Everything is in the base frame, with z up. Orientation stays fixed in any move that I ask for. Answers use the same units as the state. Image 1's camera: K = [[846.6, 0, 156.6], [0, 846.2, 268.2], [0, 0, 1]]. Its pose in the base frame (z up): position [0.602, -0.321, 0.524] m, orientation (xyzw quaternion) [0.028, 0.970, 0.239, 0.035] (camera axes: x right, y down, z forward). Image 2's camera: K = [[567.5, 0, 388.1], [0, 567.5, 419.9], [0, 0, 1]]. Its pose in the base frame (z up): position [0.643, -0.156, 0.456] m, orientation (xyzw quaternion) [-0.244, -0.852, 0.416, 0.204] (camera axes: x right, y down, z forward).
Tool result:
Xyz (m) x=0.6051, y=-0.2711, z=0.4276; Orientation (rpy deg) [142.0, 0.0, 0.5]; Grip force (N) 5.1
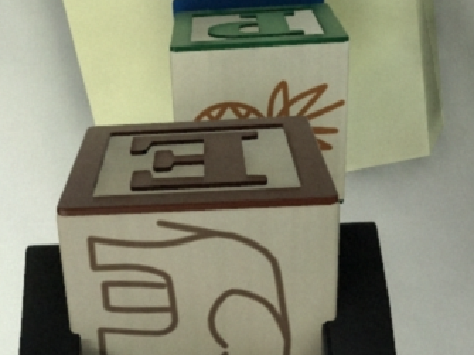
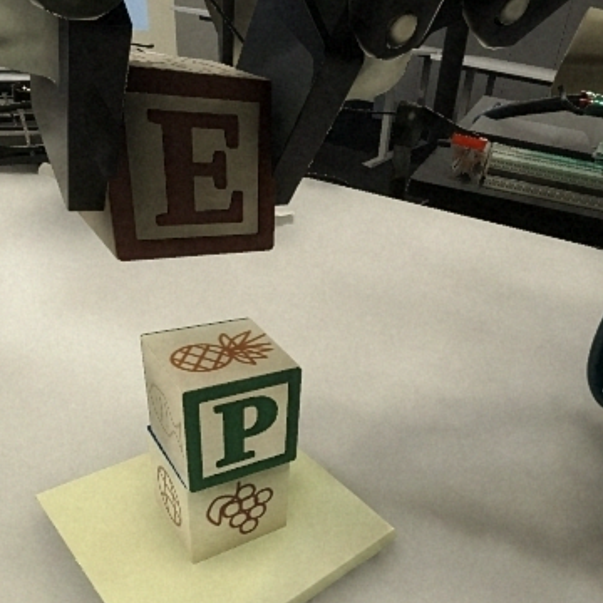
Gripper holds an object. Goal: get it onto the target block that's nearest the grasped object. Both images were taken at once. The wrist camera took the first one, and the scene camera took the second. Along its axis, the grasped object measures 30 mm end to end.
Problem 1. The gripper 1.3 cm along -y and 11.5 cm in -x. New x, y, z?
x=0.4901, y=-0.2841, z=0.4276
